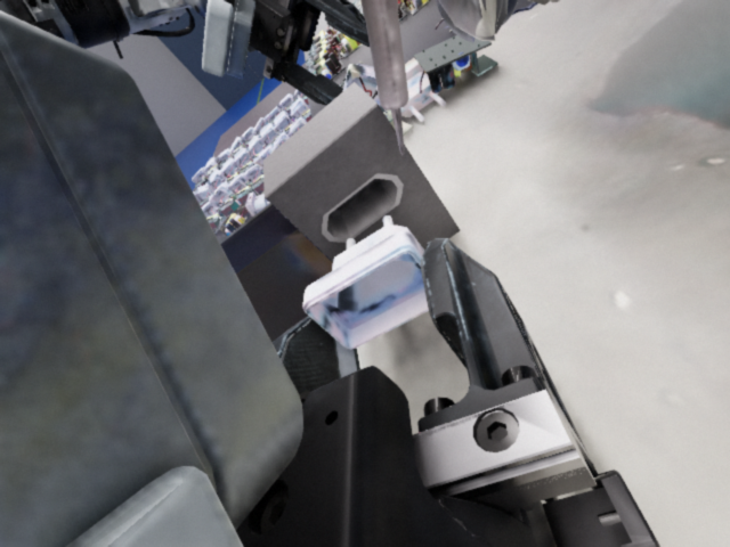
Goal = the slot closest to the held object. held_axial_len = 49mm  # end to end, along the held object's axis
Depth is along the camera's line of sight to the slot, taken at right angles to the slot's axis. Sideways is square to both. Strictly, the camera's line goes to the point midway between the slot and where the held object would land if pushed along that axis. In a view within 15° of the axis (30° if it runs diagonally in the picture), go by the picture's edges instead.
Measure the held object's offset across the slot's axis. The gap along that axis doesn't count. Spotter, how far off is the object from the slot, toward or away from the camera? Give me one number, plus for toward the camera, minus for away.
-2.7 mm

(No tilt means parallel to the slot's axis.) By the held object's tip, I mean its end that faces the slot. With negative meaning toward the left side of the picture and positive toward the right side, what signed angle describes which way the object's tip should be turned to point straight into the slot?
-9.8°

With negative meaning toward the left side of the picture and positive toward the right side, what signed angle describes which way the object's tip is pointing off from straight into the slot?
+9.8°
